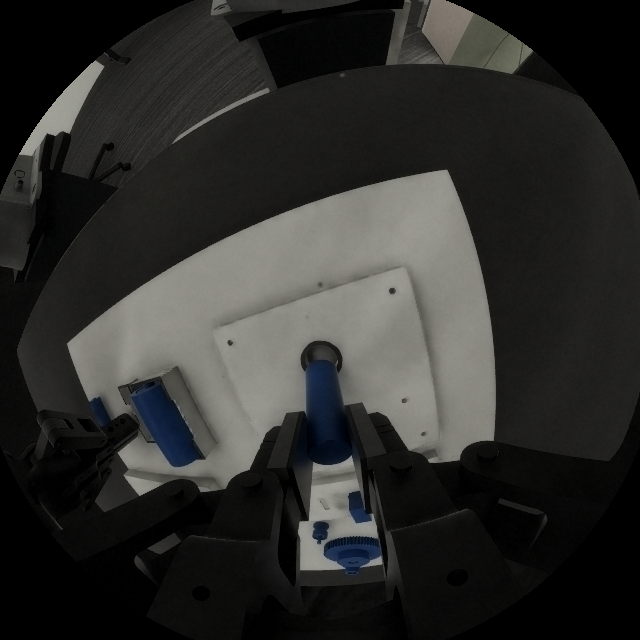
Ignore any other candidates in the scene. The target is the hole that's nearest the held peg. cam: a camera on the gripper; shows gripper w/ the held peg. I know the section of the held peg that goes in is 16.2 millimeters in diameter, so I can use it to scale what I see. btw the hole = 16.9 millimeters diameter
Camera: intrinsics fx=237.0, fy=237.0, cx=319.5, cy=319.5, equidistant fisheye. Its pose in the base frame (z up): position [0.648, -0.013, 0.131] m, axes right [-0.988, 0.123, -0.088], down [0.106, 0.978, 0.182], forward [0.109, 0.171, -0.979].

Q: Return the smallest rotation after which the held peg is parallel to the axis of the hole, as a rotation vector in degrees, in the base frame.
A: [14, 7, 0]
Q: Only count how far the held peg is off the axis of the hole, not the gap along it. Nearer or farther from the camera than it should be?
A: farther
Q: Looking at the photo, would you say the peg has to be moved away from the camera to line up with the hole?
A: No
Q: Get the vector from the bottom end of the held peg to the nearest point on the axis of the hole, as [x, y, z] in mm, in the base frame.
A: [-0.2, -4.6, 0.0]
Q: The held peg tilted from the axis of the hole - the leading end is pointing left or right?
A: Left
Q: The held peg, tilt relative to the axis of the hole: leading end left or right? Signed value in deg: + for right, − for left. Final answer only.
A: -11
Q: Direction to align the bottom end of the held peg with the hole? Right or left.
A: Left
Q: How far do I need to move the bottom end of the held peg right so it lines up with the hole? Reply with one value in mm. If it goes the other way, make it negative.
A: -1.3
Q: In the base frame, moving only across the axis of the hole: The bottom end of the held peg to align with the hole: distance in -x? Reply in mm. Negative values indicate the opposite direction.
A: 0.2
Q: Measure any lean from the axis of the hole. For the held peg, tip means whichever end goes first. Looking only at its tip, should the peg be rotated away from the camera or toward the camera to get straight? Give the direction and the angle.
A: Away from the camera, 12°
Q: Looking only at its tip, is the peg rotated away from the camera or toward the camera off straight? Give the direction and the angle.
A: Toward the camera, 12°
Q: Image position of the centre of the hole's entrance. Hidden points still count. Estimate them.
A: (321, 360)
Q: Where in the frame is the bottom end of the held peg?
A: (321, 372)
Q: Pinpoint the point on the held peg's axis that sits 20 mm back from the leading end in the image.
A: (324, 399)
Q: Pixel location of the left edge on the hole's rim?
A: (305, 357)
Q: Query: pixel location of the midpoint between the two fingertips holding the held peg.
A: (328, 438)
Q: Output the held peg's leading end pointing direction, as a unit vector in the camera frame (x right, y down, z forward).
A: [-0.06, -0.41, 0.91]
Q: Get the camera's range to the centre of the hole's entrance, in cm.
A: 12.3 cm
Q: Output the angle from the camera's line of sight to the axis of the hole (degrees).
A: 21
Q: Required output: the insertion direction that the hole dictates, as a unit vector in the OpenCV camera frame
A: [0.09, -0.18, 0.98]
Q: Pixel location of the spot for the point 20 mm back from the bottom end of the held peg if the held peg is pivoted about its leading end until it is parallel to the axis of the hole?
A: (317, 390)
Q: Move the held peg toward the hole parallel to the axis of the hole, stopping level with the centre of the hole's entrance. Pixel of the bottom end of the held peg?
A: (321, 369)
